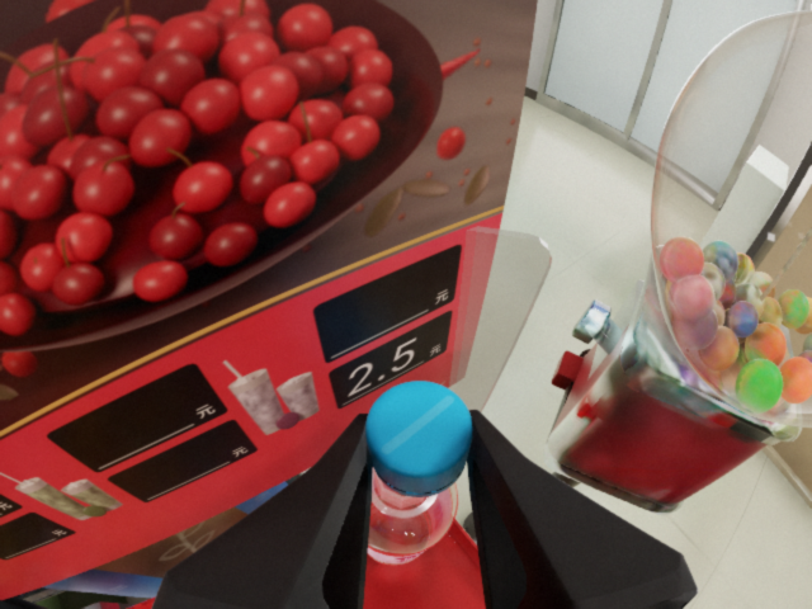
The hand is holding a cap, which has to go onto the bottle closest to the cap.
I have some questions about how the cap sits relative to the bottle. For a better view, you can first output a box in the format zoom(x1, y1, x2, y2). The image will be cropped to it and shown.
zoom(340, 390, 530, 580)
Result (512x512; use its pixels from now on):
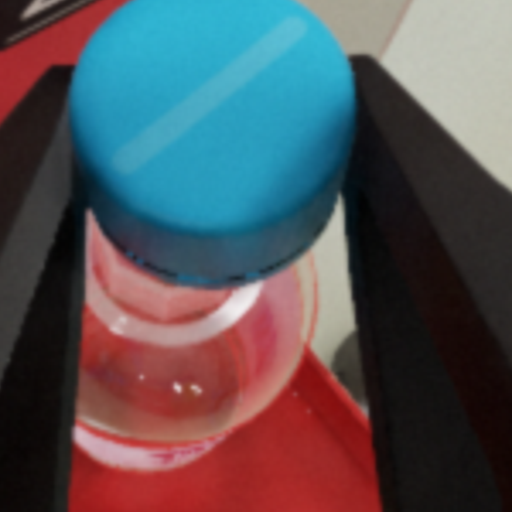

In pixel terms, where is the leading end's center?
(212, 167)

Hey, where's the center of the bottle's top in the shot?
(175, 217)

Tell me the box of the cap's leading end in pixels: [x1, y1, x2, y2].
[84, 54, 341, 289]

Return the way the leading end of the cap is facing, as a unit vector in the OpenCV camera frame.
[0.03, 0.68, 0.74]

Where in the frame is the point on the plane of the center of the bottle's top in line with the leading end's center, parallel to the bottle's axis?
(194, 237)

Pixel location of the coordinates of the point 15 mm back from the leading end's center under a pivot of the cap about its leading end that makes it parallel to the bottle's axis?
(224, 120)

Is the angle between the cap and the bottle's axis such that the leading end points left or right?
right

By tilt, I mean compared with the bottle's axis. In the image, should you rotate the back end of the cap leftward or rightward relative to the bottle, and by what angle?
Rightward, 5°

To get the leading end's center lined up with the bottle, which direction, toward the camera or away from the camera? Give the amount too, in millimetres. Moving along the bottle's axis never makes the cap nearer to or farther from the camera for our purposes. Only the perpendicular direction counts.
away, 2 mm

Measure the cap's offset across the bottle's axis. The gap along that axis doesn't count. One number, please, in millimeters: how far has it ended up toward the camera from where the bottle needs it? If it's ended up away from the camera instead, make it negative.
+2 mm

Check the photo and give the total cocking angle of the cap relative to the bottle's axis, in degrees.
5°

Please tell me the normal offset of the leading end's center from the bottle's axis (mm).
4 mm
